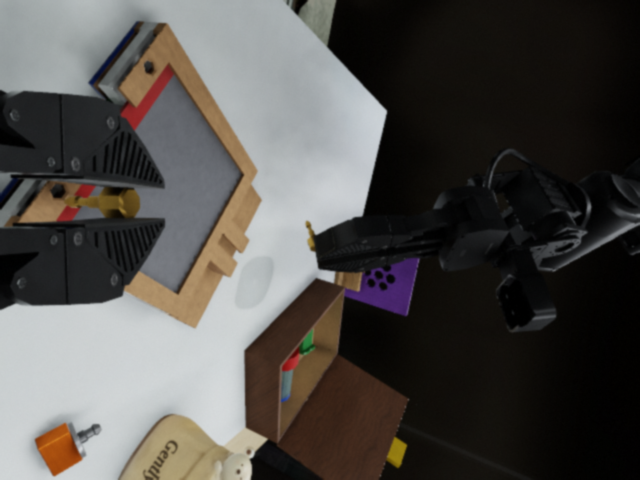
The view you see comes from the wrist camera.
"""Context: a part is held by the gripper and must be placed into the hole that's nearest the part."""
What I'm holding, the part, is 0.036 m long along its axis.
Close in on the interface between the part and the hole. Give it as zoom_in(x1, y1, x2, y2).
zoom_in(30, 150, 130, 250)
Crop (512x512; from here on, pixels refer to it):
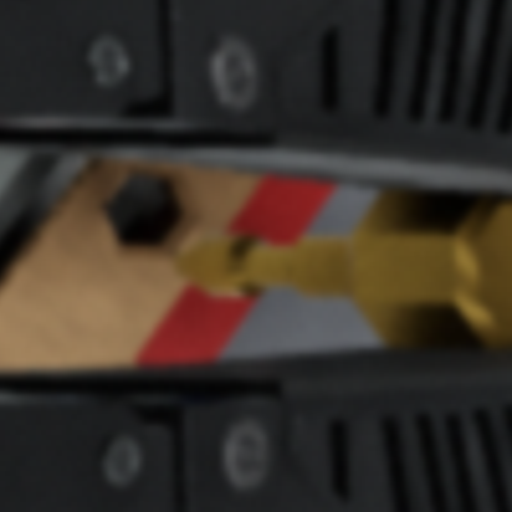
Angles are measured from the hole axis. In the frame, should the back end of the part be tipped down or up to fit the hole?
down
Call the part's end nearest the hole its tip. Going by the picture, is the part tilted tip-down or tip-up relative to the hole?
tip-down
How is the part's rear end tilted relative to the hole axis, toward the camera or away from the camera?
away
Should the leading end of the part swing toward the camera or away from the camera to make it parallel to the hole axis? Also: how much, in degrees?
10 degrees away
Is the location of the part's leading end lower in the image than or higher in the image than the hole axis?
lower
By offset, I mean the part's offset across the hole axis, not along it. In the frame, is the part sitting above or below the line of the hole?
Below
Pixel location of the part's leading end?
(181, 264)
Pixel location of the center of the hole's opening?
(151, 213)
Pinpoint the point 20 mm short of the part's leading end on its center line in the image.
(364, 267)
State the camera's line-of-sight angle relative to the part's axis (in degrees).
48
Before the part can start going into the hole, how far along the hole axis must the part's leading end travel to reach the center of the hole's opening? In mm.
8 mm
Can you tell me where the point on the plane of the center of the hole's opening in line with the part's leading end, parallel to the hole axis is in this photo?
(130, 247)
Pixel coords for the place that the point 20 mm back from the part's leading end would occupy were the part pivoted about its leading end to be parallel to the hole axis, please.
(324, 310)
